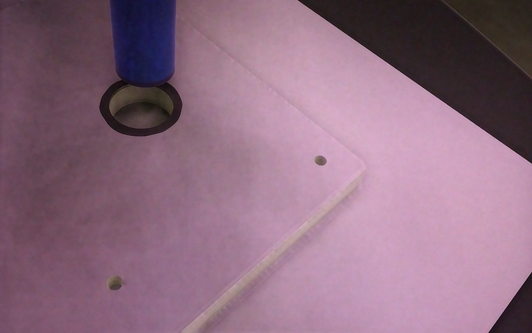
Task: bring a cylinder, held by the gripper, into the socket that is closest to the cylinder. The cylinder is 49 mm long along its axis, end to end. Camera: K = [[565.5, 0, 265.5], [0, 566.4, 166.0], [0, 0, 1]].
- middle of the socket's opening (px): [141, 104]
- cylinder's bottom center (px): [145, 67]
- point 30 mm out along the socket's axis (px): [137, 15]
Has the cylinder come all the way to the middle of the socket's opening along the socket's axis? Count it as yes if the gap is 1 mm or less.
no
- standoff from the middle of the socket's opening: 5 mm
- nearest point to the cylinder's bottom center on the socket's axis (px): [141, 91]
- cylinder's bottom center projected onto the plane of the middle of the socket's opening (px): [145, 81]
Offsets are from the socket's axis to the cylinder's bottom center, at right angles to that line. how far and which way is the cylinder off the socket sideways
1 mm right
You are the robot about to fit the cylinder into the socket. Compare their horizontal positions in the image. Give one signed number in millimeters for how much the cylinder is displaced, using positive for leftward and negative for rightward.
-1 mm
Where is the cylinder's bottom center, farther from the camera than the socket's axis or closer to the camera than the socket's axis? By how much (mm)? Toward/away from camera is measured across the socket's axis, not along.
farther, 9 mm
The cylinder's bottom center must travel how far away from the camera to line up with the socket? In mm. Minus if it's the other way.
-9
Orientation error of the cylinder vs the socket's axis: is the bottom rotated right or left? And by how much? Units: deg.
0°
